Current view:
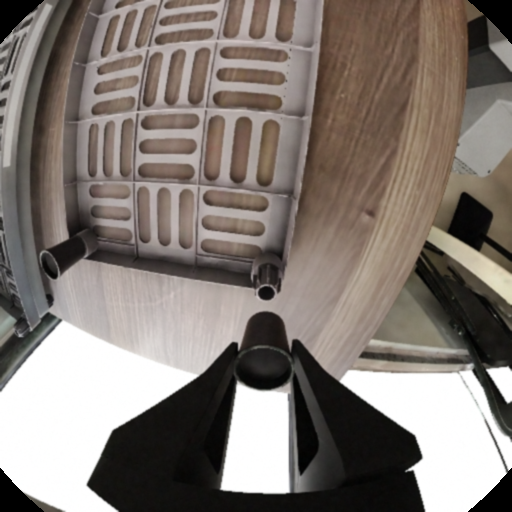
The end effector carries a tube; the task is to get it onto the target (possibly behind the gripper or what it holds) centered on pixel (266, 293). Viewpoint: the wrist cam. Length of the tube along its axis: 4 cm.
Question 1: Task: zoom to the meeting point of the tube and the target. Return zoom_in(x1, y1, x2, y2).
zoom_in(160, 250, 320, 410)
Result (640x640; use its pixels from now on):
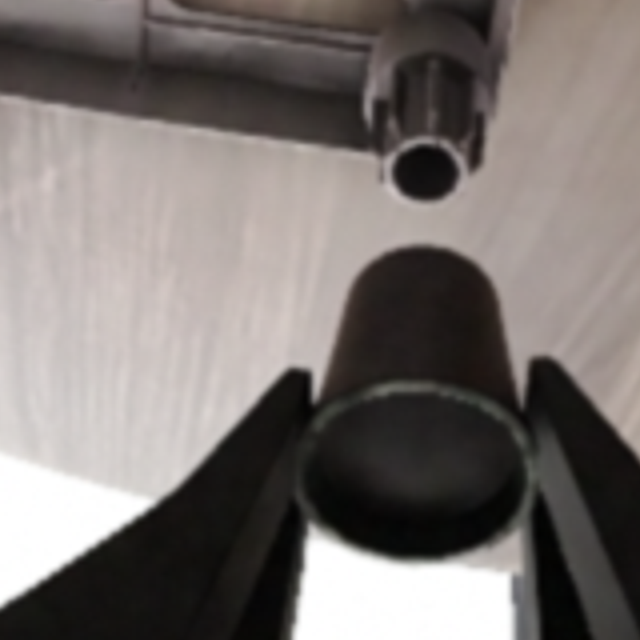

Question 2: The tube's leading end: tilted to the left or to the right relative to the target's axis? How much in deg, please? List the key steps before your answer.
Leading end at [422, 309]
30 mm back along its center line: [417, 429]
If it were straight, that would be at [416, 467]
The difference has a component of 0.1 px to the left
At about 8.31 px/mm, that's 0.1 / 8.31 = 0.0 mm
Its tail end leans asin(0.0 / 30) = 0° that way
Final answer: 0°

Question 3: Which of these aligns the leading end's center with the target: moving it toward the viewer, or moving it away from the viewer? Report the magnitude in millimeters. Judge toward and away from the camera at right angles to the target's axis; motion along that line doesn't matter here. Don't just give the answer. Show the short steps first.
Leading end at [422, 309], target at [425, 173]
Gap along the axis ≈ 24.9 mm
Pushed straight on, it lands at [426, 211]
Its miss has a component of 38.5 px away from the viewer
Scale that way ≈ 4.89 px/mm
Offset = 38.5 / 4.89 = 7.9 mm
Final answer: Toward, 7.9 mm

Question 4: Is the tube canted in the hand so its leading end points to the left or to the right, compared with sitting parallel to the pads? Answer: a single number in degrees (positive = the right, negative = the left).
0

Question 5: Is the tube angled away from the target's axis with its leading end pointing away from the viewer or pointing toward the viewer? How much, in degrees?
Away, 13°

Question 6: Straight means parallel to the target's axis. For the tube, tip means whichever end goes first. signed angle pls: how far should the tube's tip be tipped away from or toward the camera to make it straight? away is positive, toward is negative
-13°
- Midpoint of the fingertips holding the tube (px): [418, 400]
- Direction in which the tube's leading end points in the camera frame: [0.06, -0.20, 0.98]
